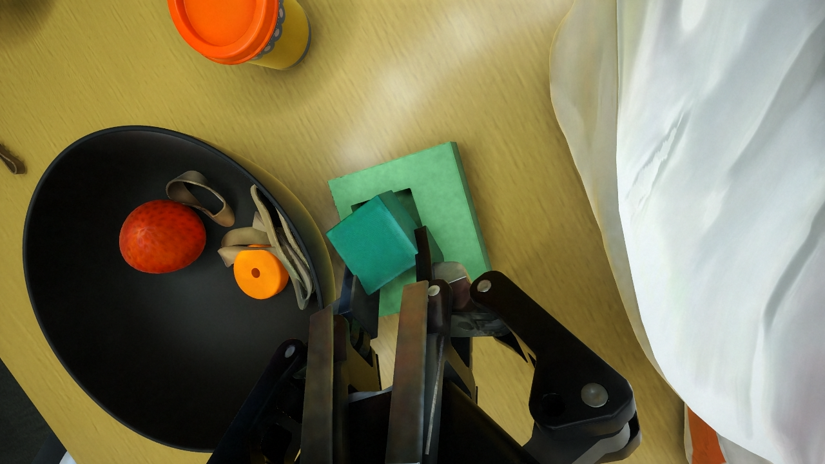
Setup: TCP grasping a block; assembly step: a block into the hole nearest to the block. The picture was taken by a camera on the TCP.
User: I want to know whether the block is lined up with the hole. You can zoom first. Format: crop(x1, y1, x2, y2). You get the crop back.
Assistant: crop(310, 140, 490, 320)
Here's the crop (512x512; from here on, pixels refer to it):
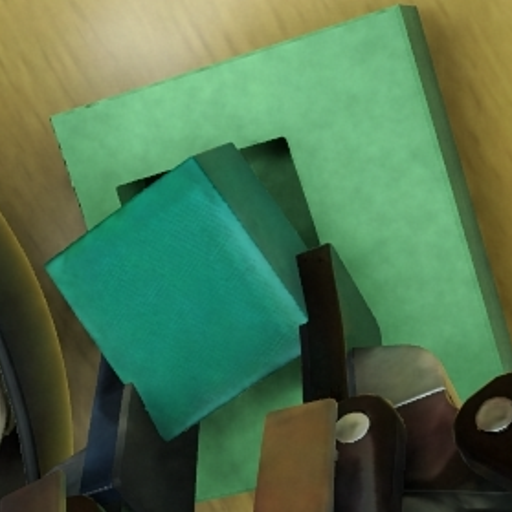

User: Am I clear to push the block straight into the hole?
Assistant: Not yet. Roll the block 18.1° clockwise, as seen from its back end. Then slide it straight in.

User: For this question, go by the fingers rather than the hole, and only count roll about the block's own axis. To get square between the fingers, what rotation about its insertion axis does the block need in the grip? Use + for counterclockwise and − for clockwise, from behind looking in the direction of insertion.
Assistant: -12.0°

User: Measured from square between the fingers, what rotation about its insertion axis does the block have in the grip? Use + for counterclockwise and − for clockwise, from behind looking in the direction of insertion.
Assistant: 12.0°
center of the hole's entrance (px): (229, 259)
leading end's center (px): (220, 270)
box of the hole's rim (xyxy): [112, 134, 347, 375]
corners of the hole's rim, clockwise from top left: (112, 186), (286, 134), (347, 333), (175, 375)
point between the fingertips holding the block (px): (244, 322)
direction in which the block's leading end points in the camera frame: [0.21, -0.22, 0.95]
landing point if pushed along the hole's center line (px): (230, 262)
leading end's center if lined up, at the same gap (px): (219, 267)
